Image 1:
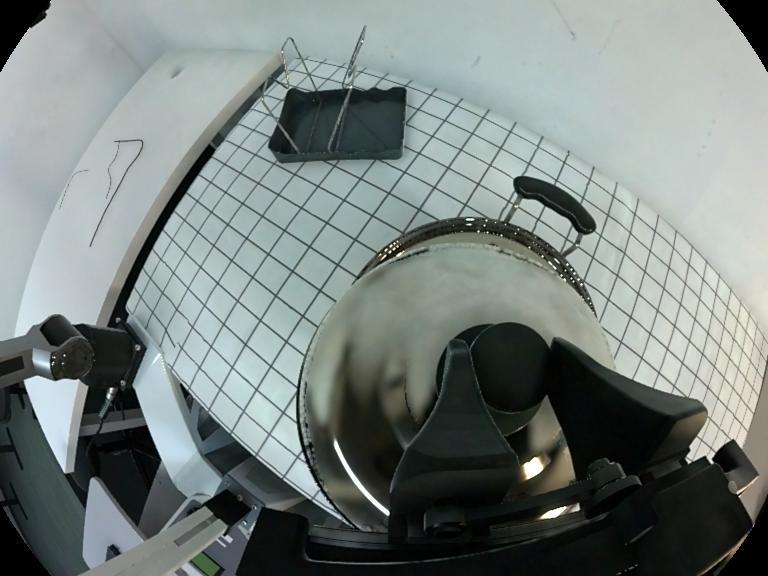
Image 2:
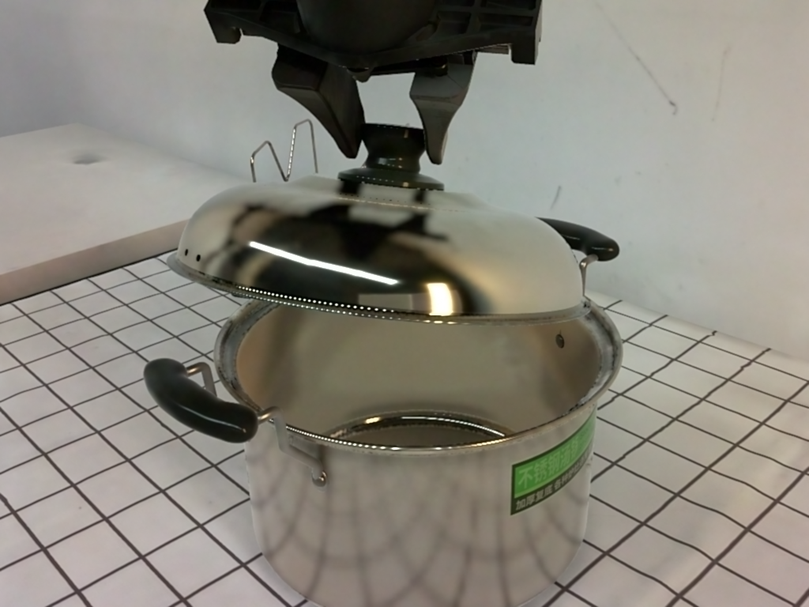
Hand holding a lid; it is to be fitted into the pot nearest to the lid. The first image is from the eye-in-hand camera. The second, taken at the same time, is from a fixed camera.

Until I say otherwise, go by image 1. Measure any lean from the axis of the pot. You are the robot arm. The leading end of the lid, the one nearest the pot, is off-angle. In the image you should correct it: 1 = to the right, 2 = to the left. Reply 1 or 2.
1
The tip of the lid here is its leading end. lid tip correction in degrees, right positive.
4
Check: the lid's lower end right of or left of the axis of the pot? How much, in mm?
13.7 mm left
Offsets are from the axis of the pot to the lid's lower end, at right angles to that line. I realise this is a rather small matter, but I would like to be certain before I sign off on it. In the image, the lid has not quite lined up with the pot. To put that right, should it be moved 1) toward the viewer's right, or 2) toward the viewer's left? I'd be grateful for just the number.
1
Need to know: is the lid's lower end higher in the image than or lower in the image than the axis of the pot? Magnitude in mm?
24.1 mm lower
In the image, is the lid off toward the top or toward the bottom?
Bottom
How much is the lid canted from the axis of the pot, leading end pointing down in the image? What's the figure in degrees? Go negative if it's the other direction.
16
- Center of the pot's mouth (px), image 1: (478, 355)
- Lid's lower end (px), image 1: (469, 395)
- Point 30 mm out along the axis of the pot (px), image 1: (486, 356)
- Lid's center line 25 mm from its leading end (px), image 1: (480, 389)
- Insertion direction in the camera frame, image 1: [0.11, 0.20, 0.97]
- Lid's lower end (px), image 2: (381, 278)
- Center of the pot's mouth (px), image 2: (417, 331)
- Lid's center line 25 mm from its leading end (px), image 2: (386, 230)
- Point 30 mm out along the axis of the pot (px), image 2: (416, 282)
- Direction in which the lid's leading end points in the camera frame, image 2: [-0.11, 0.98, 0.18]
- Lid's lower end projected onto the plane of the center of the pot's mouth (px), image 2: (383, 349)
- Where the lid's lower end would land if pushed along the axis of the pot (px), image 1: (460, 387)
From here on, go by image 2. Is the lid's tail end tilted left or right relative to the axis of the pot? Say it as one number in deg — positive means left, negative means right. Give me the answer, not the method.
-8
